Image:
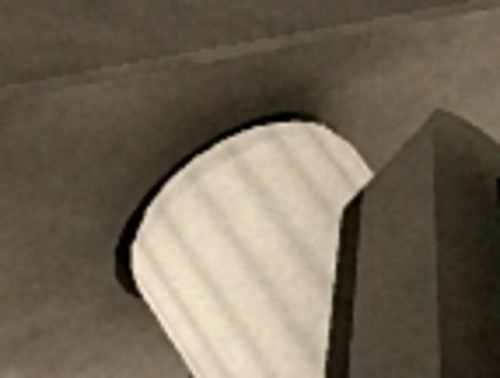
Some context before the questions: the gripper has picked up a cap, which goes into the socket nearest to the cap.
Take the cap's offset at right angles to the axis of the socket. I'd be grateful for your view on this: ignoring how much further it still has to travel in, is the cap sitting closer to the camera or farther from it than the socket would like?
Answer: closer

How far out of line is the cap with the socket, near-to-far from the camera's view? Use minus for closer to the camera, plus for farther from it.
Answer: -2 mm

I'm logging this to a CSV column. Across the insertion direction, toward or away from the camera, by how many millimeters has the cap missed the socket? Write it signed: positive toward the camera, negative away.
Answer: 2

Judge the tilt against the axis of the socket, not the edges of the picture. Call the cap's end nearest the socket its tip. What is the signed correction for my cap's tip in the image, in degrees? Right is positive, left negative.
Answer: -2°

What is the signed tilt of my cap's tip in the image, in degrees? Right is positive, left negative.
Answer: 2°

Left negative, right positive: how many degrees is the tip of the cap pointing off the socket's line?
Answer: 2°
